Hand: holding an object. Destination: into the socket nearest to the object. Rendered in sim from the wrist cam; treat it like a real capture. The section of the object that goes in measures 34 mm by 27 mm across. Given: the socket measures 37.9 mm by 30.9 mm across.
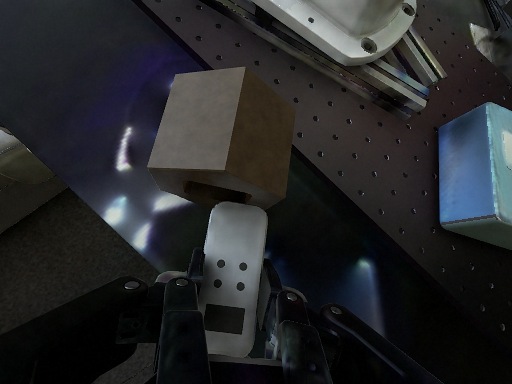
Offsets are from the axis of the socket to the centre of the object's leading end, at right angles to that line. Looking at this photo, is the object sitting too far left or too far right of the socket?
It's sitting too far right.
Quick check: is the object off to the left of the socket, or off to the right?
It's off to the right.
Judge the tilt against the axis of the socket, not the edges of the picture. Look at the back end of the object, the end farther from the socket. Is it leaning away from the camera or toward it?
Toward it
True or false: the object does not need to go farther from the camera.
True
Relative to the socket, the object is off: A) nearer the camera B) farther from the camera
B
